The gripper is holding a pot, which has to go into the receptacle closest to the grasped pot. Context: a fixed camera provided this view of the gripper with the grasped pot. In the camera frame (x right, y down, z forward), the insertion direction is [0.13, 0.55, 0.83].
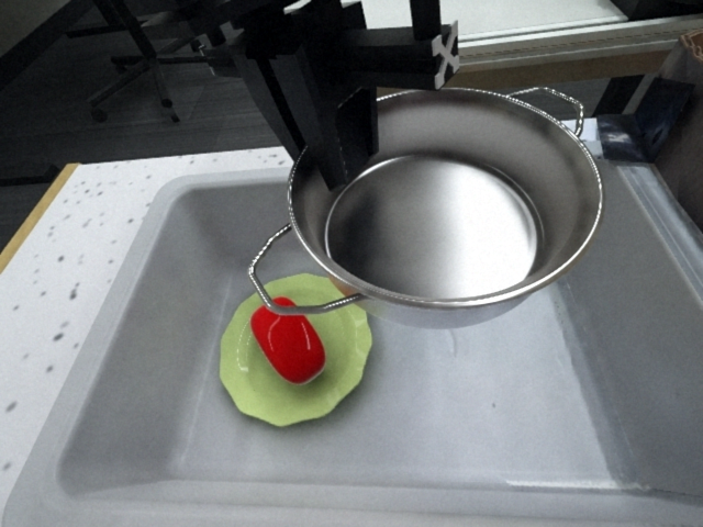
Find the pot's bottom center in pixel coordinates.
(426, 227)
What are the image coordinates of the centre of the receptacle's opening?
(380, 292)
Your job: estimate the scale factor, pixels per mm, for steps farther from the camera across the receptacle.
2.0
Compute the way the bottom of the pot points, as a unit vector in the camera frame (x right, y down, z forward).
[0.13, 0.54, 0.83]
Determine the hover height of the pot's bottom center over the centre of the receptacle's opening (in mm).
29.6 mm
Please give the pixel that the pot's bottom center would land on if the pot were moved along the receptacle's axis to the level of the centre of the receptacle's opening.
(422, 268)
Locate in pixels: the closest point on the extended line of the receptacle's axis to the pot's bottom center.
(376, 255)
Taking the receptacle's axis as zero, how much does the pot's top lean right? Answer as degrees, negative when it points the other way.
0
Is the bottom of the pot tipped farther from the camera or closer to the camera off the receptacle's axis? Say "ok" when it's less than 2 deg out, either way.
ok
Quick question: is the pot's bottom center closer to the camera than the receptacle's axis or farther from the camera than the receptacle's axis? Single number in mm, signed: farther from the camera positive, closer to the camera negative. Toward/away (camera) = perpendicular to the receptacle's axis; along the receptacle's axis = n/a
12.9
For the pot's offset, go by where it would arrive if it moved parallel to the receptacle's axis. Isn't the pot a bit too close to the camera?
No
